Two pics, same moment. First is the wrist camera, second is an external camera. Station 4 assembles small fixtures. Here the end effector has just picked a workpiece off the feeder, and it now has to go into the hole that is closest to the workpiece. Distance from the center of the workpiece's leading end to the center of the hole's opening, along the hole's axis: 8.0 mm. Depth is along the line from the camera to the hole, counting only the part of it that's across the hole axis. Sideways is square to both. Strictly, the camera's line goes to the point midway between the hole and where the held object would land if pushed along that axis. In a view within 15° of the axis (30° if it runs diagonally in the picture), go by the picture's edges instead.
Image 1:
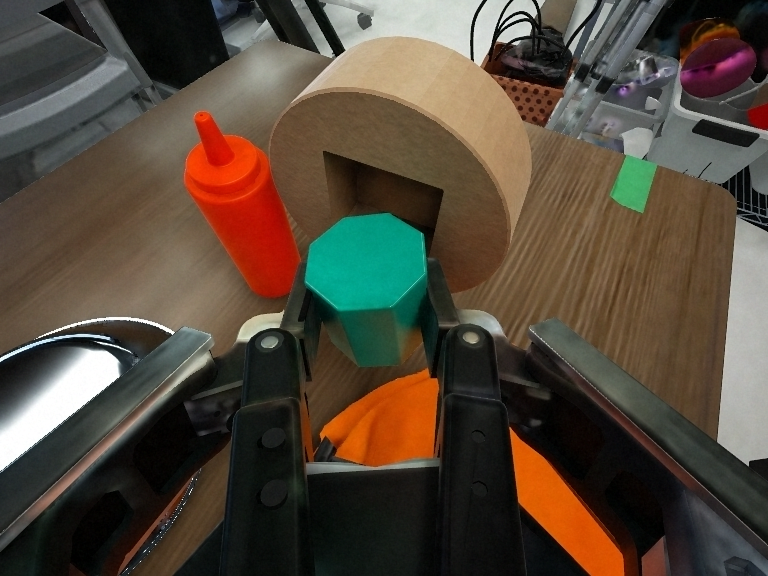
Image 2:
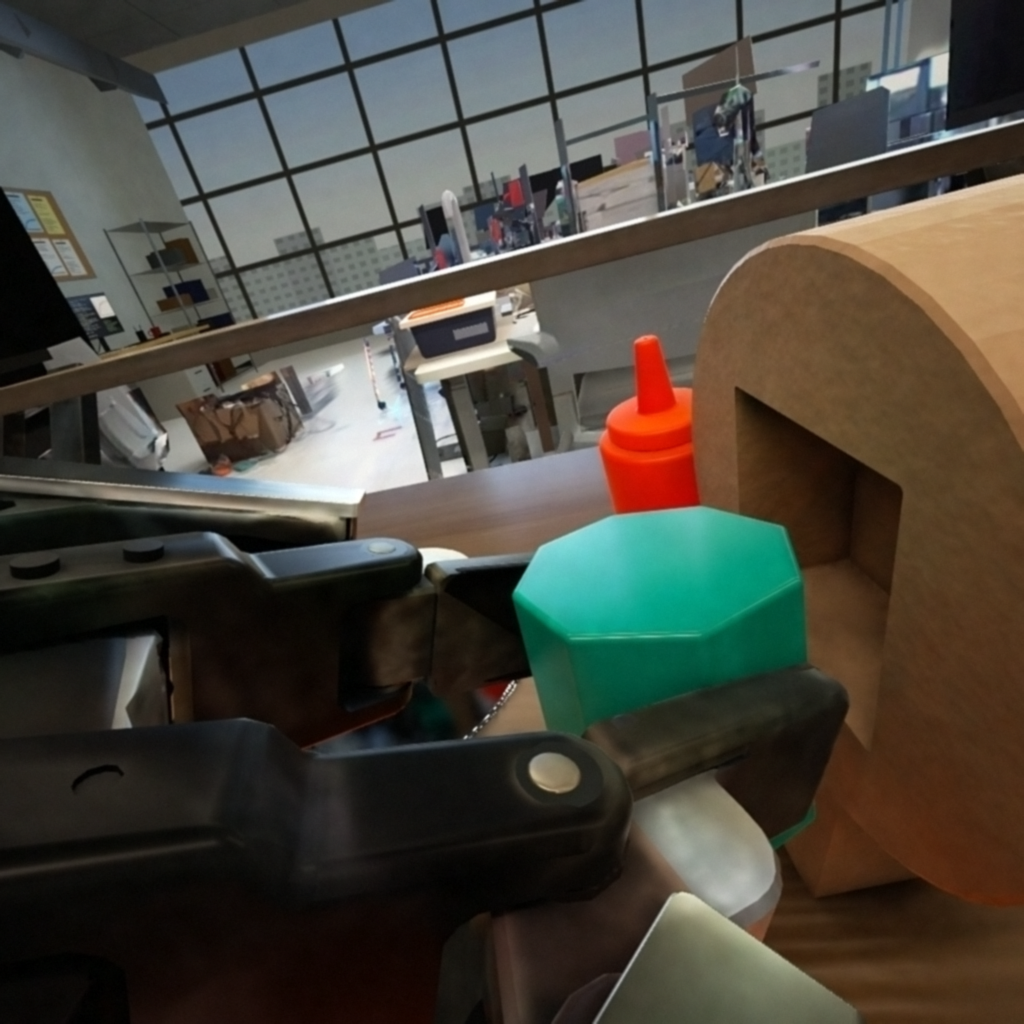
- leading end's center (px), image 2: [751, 621]
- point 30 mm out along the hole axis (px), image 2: [611, 595]
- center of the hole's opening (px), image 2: [796, 552]
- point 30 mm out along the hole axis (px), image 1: [342, 280]
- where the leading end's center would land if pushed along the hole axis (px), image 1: [381, 238]
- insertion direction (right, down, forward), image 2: [0.97, -0.24, -0.05]
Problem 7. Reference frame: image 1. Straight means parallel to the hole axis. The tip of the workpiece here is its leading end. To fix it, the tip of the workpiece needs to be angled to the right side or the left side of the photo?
It needs to be angled to the right side.
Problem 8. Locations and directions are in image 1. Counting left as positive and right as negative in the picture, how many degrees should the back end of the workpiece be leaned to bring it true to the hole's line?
23°
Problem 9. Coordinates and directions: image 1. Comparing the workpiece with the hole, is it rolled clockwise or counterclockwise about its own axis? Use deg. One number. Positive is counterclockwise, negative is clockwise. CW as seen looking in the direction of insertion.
8
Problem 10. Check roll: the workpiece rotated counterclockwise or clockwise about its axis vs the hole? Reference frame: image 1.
counterclockwise
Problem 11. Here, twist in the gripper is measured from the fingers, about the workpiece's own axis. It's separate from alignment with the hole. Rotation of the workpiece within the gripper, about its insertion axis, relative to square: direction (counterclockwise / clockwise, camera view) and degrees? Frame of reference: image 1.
counterclockwise, 7°
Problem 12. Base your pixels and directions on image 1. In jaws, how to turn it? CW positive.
+7°
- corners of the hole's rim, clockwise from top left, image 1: [322, 149], [444, 189], [425, 271], [334, 237]
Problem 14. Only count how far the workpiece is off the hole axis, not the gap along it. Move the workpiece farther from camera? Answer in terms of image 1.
No
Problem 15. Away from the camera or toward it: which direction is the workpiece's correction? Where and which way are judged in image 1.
Toward the camera.
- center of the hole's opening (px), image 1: [379, 217]
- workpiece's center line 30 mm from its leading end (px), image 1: [375, 320]
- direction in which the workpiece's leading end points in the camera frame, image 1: [-0.04, -0.81, 0.58]
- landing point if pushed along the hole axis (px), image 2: [798, 611]
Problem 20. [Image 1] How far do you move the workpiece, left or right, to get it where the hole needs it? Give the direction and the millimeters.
5 mm left
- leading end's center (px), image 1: [373, 253]
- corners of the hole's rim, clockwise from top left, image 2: [734, 384], [903, 487], [870, 754], [742, 585]
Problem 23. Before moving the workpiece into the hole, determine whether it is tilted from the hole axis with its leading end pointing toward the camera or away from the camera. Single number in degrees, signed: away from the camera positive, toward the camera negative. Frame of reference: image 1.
13
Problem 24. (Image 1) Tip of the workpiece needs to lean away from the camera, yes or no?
No
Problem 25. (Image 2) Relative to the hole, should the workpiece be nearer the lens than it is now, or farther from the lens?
Nearer
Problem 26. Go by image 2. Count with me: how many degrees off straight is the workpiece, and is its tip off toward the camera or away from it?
23 degrees, away from the camera.
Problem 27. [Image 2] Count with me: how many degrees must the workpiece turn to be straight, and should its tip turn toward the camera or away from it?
23 degrees, toward the camera.
